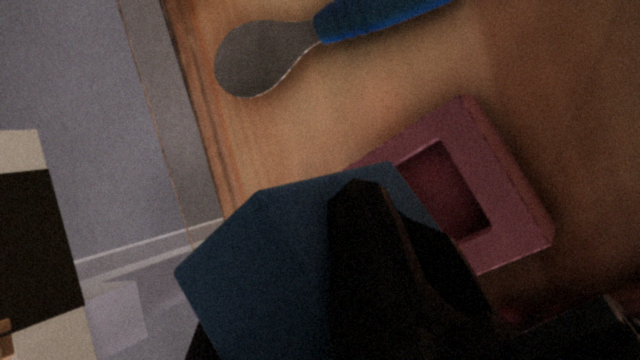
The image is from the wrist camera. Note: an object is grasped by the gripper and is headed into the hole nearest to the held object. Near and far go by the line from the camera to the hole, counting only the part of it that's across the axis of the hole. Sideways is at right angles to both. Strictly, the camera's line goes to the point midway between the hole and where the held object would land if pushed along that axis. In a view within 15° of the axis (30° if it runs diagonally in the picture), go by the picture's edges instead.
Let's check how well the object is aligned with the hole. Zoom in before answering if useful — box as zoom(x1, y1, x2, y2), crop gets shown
zoom(240, 10, 590, 360)
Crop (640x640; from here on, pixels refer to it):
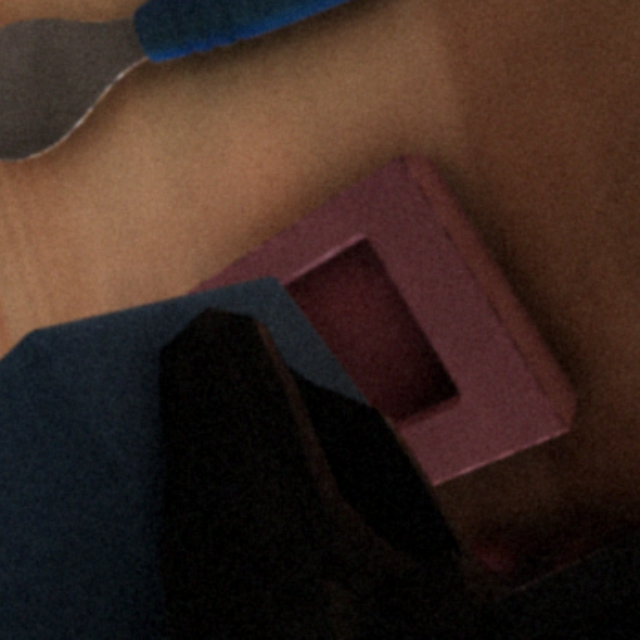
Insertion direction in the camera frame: [0.50, -0.14, 0.85]
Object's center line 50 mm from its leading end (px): (80, 505)

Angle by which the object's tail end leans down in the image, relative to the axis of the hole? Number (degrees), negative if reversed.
-1
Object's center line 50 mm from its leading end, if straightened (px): (84, 512)

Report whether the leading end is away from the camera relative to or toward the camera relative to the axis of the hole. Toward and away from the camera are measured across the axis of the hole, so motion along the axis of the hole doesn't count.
Away
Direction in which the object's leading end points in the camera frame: [0.51, -0.12, 0.85]

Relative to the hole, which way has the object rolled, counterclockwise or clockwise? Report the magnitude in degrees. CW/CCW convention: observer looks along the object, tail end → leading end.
Counterclockwise, 7 degrees

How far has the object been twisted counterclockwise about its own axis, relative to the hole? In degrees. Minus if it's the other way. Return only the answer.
7
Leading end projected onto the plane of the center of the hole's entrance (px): (312, 371)
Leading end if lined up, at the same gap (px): (285, 387)
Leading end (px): (262, 402)
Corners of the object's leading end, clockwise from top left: (148, 374), (275, 271), (395, 435), (250, 525)
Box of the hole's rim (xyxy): [217, 230, 465, 474]
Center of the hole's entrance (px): (332, 357)
